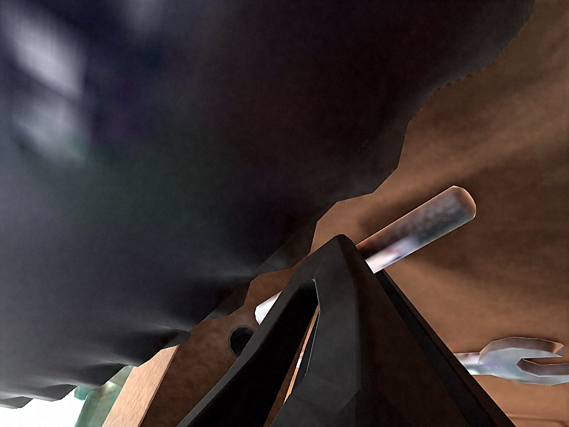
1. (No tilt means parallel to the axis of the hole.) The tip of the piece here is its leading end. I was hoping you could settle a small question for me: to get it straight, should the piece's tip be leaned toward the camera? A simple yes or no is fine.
No
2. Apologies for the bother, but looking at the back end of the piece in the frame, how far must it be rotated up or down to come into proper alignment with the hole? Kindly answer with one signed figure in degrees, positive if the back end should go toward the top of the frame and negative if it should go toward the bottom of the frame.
-5.3°
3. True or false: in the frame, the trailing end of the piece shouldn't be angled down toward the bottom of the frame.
False
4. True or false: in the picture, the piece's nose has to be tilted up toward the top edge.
True
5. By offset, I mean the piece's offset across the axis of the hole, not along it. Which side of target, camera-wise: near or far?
Far.
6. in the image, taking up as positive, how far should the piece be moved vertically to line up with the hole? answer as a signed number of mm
-4 mm
